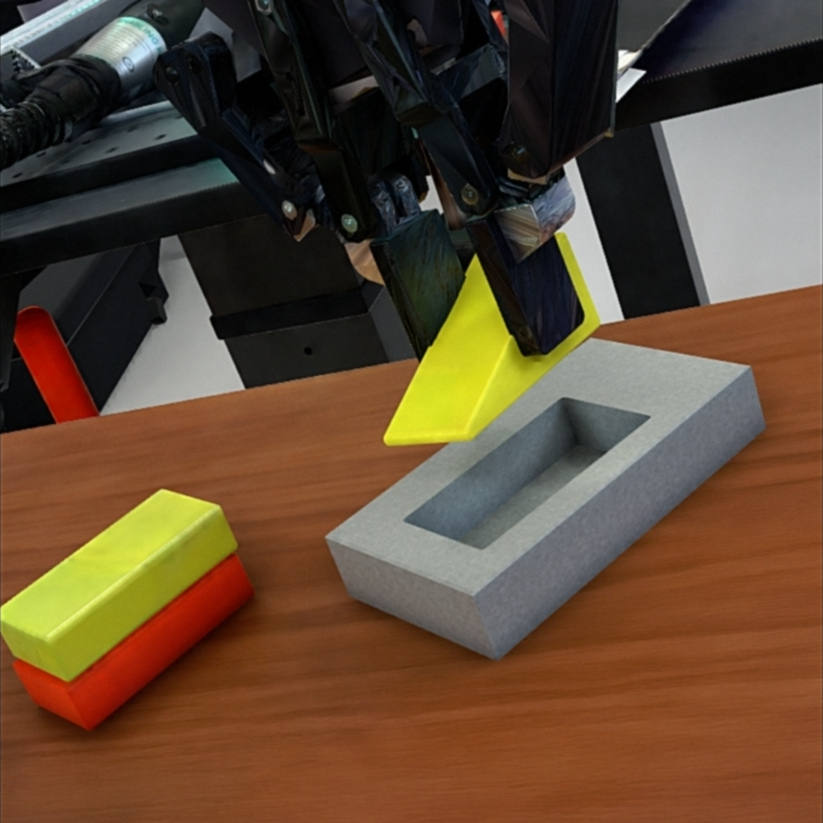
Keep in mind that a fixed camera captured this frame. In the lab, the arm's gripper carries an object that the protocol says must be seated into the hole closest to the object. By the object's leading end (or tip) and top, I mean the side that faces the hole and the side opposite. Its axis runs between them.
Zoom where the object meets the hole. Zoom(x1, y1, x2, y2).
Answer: zoom(320, 190, 740, 610)
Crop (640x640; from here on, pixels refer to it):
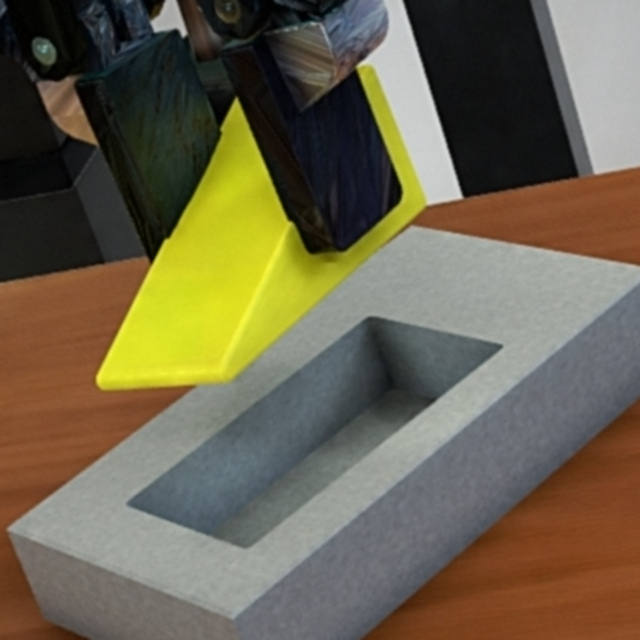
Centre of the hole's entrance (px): (315, 424)
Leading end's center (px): (268, 297)
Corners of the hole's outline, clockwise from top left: (122, 504), (369, 314), (505, 345), (251, 551)
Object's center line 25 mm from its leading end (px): (210, 163)
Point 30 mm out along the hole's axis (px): (264, 274)
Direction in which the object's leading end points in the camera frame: [0.39, 0.86, 0.32]
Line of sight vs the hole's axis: 60 degrees
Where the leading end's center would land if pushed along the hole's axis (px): (312, 425)
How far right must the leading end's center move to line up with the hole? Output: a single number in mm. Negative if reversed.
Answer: 0.6
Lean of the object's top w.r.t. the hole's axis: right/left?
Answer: Left
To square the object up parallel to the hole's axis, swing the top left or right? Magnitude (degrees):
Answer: Right, 4 degrees
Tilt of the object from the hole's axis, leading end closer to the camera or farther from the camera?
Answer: Closer
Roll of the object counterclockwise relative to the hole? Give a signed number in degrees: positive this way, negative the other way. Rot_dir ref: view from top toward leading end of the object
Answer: 11
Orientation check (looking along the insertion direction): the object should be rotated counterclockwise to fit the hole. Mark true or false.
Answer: False
